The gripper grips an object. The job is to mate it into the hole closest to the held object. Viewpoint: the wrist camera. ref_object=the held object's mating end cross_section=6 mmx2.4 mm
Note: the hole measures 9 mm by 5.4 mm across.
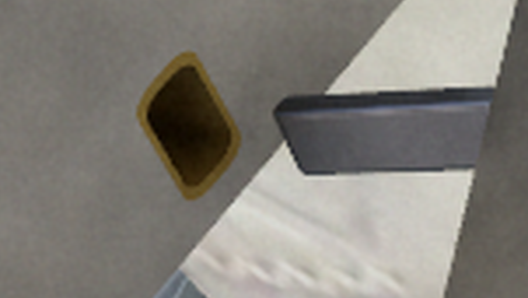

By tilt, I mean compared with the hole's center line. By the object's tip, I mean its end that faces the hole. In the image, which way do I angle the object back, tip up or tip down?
Tip up

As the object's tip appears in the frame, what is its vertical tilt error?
Tip tilted down

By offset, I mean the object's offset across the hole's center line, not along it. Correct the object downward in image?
Yes

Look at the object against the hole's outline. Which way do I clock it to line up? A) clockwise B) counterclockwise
B

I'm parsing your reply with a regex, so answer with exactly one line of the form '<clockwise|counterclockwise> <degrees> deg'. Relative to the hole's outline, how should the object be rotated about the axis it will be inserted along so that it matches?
counterclockwise 13 deg

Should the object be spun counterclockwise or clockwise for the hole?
Counterclockwise

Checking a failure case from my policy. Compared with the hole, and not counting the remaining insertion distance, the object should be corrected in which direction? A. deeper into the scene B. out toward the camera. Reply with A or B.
B

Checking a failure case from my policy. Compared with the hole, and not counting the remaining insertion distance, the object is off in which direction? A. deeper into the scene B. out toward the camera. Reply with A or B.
A
